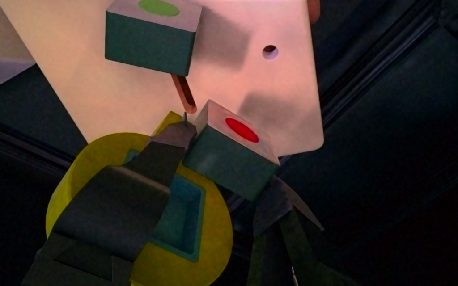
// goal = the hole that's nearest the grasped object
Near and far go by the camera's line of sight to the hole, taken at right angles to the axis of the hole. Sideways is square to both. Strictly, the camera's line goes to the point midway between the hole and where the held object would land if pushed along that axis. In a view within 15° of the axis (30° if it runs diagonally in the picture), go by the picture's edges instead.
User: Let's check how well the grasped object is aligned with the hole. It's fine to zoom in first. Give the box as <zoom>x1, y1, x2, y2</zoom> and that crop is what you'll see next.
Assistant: <zoom>80, 56, 310, 286</zoom>
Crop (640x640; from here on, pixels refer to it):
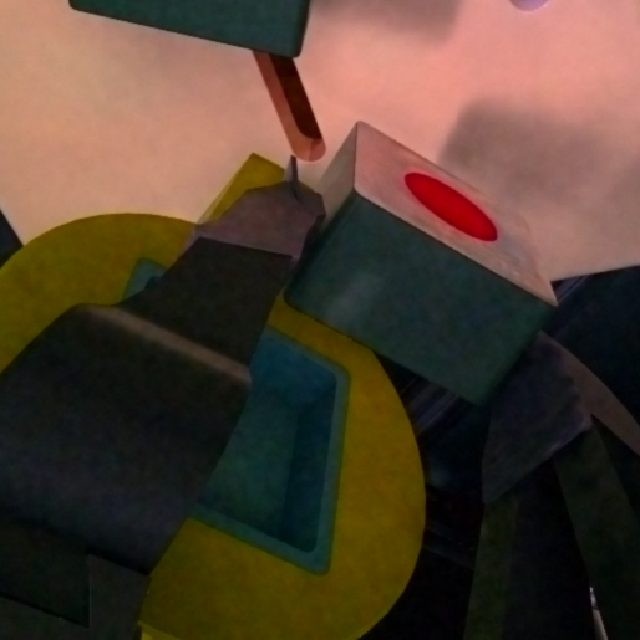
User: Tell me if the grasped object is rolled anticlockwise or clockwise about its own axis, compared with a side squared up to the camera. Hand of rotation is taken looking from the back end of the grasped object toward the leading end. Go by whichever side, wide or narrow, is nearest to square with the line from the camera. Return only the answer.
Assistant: Anticlockwise
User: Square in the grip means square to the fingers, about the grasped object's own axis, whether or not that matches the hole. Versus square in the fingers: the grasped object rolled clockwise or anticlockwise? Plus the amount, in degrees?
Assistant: 2.0 degrees clockwise
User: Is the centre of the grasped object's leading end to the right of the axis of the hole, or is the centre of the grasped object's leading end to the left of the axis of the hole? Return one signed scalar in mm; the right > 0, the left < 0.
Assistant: 6.3
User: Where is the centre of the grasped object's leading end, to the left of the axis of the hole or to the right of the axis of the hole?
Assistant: Right
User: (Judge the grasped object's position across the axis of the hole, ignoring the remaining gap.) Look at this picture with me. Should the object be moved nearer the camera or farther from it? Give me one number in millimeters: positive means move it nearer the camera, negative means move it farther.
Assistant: +21.9 mm
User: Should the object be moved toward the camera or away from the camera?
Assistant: toward the camera
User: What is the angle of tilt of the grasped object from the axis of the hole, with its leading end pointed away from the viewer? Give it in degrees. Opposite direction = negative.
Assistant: -10.8
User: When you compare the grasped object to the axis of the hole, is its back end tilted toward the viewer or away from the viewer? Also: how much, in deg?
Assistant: 10.8 degrees away
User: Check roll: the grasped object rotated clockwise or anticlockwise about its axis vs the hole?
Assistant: Clockwise
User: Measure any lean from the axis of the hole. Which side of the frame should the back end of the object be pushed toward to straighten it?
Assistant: Right
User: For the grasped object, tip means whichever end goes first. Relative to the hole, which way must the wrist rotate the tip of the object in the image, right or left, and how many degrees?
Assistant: Left, 9.6 degrees
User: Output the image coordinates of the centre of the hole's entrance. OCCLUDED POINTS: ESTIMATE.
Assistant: [228, 406]
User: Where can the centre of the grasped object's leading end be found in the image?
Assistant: [382, 304]
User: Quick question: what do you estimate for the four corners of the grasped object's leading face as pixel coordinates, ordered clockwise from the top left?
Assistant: [297, 212], [463, 305], [482, 411], [279, 304]
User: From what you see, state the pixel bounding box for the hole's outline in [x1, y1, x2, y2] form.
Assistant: [82, 271, 338, 556]
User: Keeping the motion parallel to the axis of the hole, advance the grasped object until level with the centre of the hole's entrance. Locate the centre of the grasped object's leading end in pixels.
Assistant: [314, 371]
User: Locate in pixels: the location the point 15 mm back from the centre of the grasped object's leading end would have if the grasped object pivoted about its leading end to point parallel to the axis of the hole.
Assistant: [437, 251]
